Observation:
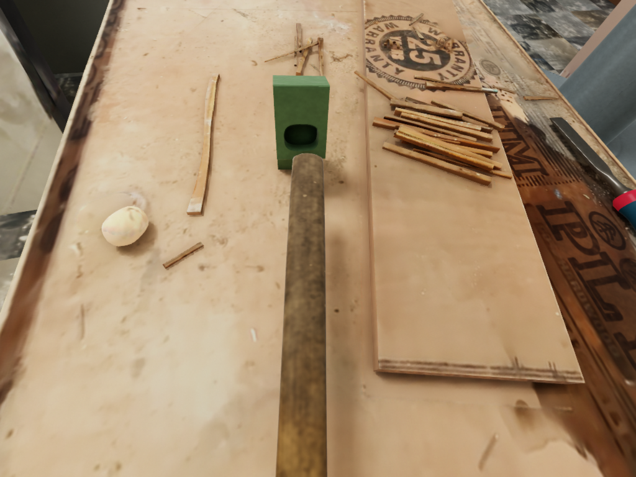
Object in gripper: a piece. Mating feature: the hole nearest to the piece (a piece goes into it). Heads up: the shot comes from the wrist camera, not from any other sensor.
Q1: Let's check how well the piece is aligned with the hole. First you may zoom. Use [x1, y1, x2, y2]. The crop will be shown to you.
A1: [210, 100, 400, 290]
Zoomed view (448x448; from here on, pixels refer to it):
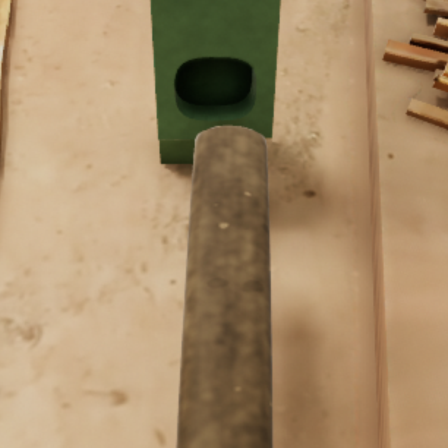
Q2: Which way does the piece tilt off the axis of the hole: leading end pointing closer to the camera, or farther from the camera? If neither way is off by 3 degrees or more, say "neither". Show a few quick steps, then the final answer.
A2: If it were straight, the piece would be seen about 27° from end-on
It's seen about 45° from end-on
Its tail end leans 45 - 27 = 18° farther from the camera, so its leading end points closer to the camera
Answer: Closer
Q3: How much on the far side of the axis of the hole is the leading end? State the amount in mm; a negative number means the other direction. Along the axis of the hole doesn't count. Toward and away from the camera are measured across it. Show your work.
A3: Leading end at x=230, y=141, hole at x=215, y=90
Gap along the axis ≈ 34.1 mm
Pushed straight in, it lands at x=222, y=99
Its miss has a component of 10.1 px farther from the camera
Scale that way ≈ 2.61 px/mm
Offset = 10.1 / 2.61 = 3.9 mm
Answer: 3.9
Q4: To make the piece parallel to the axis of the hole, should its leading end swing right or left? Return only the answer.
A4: Left
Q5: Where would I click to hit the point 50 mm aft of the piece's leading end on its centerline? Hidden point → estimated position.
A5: x=228, y=263
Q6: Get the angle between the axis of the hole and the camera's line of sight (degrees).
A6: 23 degrees
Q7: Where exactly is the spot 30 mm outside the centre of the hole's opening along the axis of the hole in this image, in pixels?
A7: x=222, y=126
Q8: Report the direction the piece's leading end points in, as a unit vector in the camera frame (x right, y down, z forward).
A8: [0.00, -0.87, 0.49]
